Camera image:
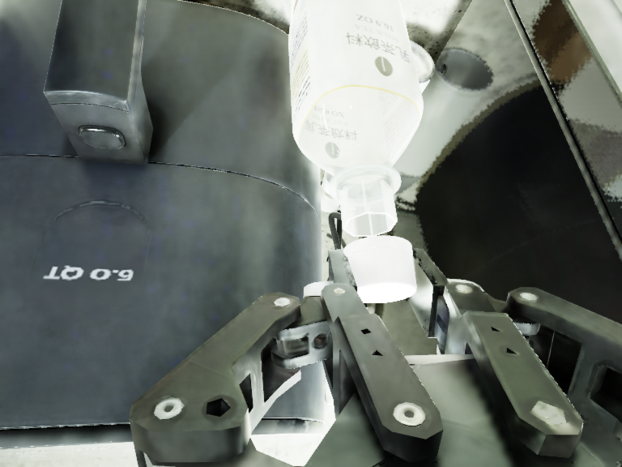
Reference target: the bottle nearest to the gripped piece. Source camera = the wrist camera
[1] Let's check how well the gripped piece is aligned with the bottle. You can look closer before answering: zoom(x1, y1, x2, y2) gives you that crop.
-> zoom(320, 170, 460, 310)
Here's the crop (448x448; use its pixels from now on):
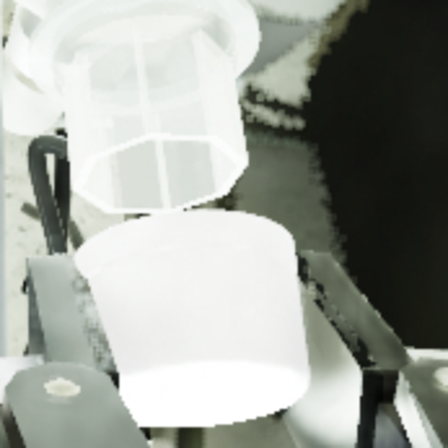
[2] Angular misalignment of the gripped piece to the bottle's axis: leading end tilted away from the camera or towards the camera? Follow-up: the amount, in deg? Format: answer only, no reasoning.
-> towards, 1.3°
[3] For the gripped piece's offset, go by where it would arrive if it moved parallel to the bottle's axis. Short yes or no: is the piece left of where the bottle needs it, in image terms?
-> No
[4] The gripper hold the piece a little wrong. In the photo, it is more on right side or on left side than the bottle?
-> Right side
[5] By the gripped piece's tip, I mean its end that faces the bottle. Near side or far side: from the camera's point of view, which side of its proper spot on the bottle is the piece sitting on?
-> Far side
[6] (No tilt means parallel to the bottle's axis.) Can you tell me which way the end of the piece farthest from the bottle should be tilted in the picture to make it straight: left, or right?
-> Right
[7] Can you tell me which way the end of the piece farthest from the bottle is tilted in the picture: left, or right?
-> Left
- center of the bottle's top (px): x=158, y=176
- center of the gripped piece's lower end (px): x=182, y=255
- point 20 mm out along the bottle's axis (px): x=176, y=313
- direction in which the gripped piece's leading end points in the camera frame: [-0.02, -0.90, 0.43]
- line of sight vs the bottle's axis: 62.4°
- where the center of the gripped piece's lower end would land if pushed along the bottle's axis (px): x=172, y=184
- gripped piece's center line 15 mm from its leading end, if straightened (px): x=196, y=362
